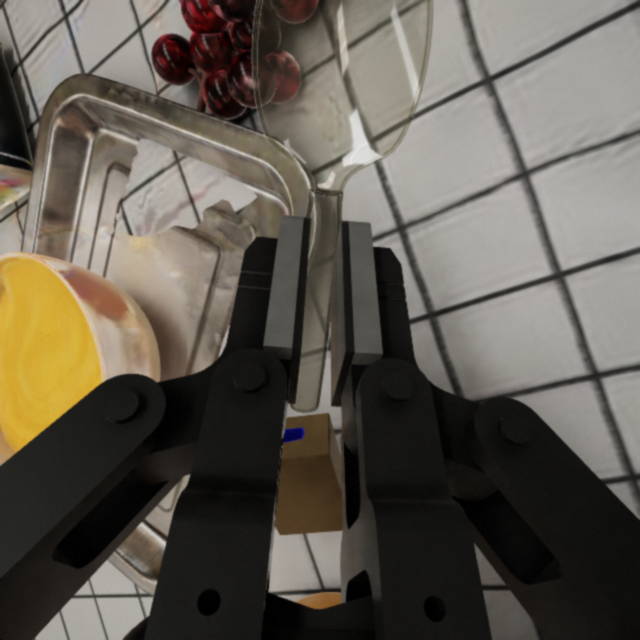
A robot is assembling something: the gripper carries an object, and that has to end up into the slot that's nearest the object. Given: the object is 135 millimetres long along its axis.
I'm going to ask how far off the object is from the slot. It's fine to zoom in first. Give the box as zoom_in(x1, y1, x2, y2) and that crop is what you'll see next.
zoom_in(230, 350, 360, 480)
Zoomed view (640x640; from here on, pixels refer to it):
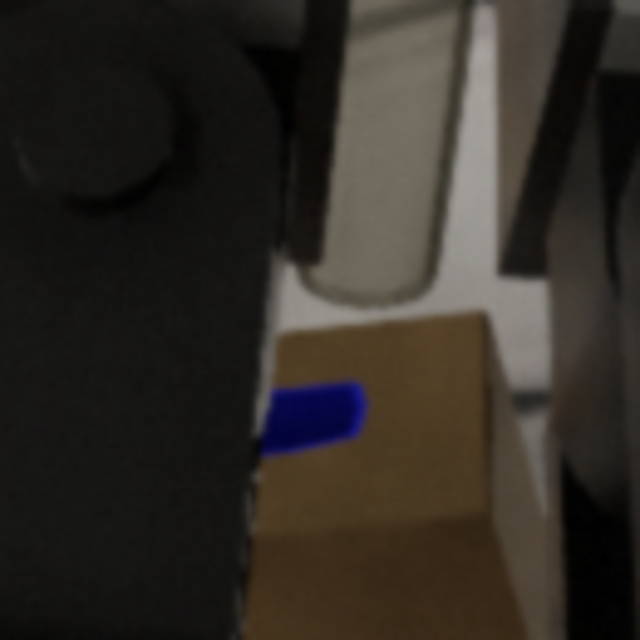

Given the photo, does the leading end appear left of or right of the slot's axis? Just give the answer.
Right

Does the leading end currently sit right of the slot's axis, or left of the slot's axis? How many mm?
Right, 10 mm

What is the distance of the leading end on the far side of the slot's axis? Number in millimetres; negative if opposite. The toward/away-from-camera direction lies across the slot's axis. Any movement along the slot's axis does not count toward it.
6

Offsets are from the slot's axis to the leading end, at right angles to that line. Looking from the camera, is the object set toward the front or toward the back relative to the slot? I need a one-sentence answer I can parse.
It is set toward the back.

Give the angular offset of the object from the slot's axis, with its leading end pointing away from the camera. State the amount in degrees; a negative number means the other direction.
8

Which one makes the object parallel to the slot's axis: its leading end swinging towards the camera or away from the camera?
Towards

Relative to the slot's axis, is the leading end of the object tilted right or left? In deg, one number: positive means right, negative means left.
-13

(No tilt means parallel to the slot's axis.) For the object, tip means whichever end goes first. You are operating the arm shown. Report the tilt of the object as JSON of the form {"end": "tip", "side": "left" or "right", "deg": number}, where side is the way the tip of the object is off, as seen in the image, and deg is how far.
{"end": "tip", "side": "left", "deg": 13}
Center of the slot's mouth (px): (262, 423)
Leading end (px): (363, 306)
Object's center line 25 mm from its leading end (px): (384, 84)
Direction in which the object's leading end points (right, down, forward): [-0.08, 0.72, 0.69]

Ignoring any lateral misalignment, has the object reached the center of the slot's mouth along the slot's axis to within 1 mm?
Yes
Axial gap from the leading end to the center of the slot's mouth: 1 mm
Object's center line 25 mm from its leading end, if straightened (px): (285, 74)
